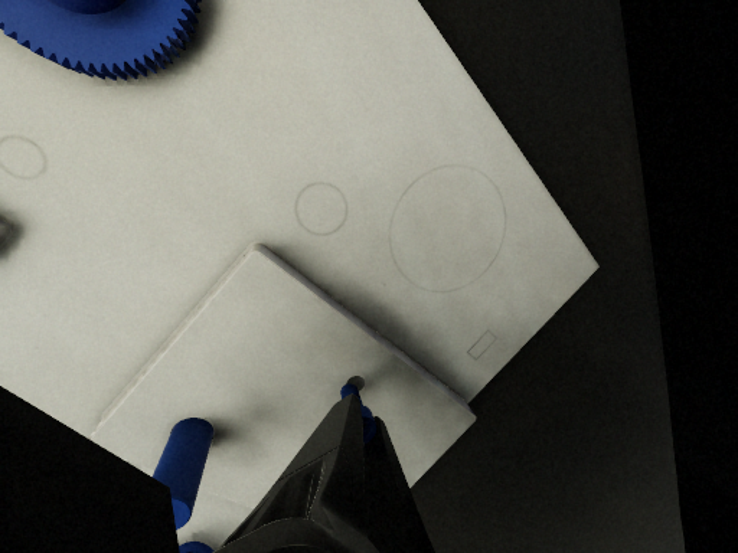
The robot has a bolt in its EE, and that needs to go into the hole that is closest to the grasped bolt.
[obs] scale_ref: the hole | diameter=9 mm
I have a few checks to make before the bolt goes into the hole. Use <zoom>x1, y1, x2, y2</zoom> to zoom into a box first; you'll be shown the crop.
<zoom>300, 330, 450, 480</zoom>
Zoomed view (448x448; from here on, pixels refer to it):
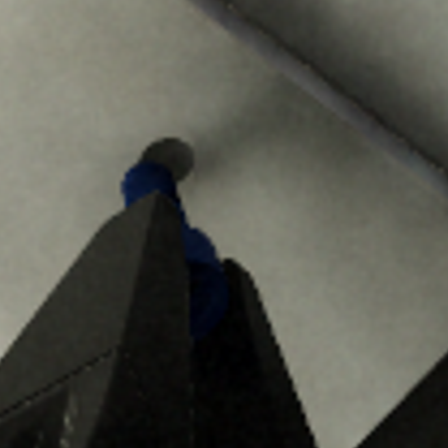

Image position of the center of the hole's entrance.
(166, 163)

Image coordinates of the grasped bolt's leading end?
(146, 182)

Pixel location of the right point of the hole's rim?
(193, 153)

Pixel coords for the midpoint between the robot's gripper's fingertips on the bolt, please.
(166, 242)

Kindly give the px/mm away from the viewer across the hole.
5.2

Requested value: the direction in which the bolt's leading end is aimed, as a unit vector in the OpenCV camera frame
[-0.22, -0.20, 0.95]

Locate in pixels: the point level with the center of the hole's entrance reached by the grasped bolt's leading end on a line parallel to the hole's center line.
(144, 174)

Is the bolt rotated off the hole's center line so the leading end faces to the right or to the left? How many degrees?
Unclear from this view: probably between 13° left and 18° right. A closer look or another angle would help.

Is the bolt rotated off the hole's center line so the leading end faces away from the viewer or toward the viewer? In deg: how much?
Hard to tell from this view: somewhere between 5° toward and 26° away. I'd look again from closer, or from another side.
